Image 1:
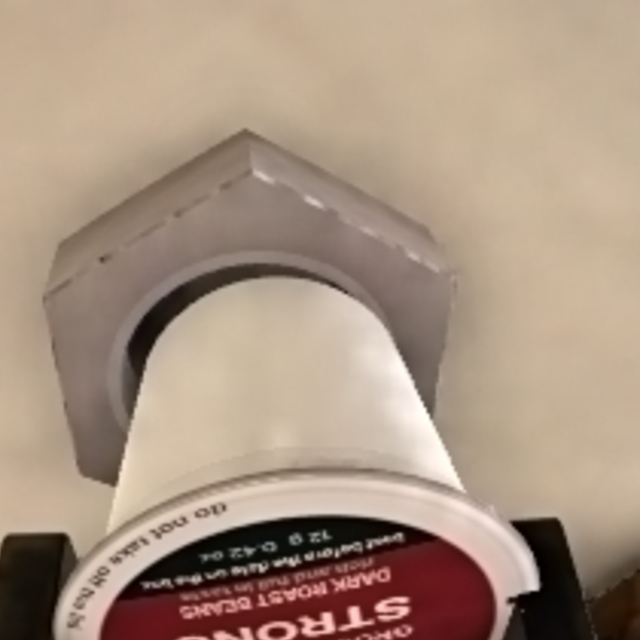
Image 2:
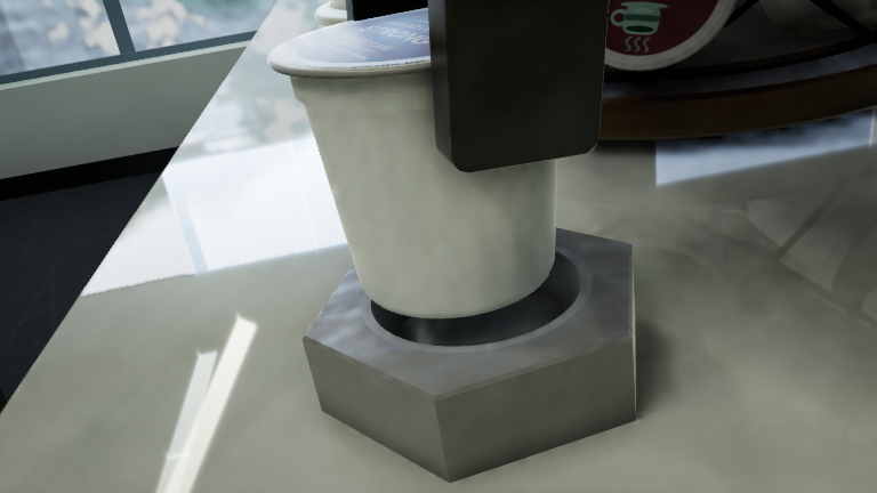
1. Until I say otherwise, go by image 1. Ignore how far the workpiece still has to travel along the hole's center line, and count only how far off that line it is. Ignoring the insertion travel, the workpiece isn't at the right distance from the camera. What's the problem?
It's too close to the camera.

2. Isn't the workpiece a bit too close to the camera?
Yes

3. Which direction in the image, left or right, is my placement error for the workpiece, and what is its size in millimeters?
Right, 2.5 mm

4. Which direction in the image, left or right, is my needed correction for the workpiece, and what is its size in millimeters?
Left, 2.5 mm

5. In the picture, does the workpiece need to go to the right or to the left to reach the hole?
It needs to go to the left.
